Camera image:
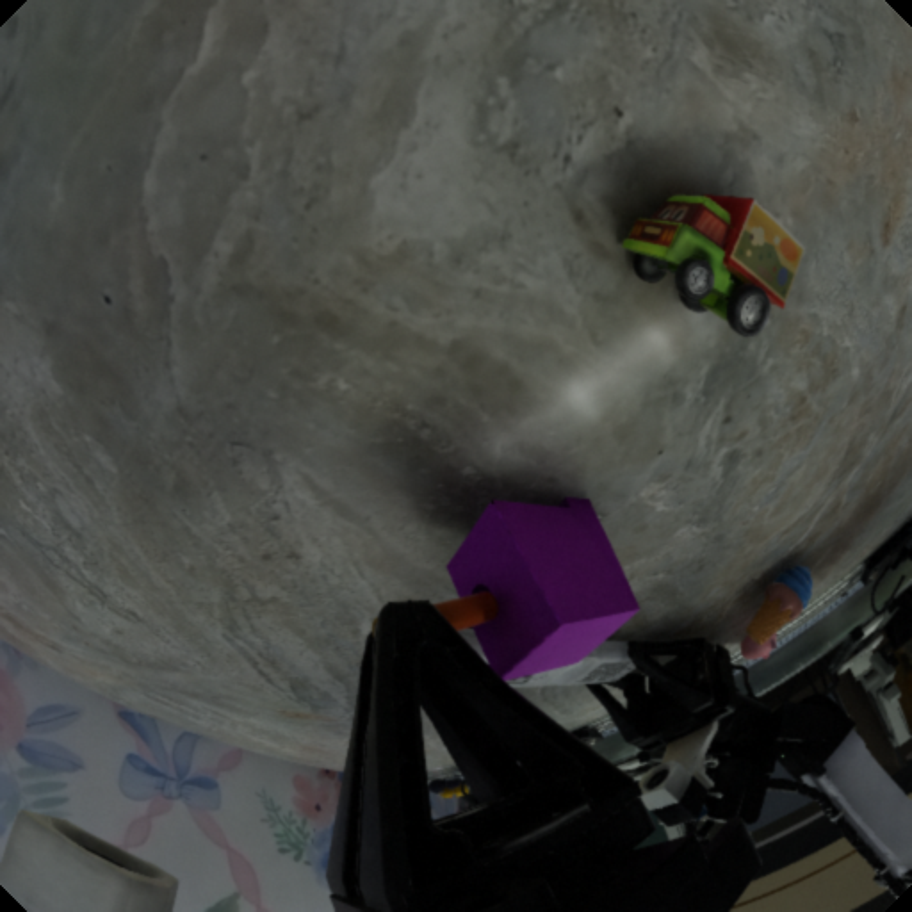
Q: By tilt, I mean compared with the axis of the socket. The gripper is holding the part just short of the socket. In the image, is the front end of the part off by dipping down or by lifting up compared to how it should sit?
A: up
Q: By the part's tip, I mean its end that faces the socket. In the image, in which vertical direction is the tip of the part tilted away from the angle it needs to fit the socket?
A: Up
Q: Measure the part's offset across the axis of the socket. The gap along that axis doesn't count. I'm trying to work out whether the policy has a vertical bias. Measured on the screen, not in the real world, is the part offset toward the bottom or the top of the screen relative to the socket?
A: Bottom
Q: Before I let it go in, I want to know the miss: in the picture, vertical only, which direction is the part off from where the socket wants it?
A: Down
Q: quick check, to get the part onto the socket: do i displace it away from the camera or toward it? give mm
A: away from the camera, 7.0 mm
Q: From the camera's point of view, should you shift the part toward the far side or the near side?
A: The far side
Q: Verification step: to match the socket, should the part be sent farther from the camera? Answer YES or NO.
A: YES
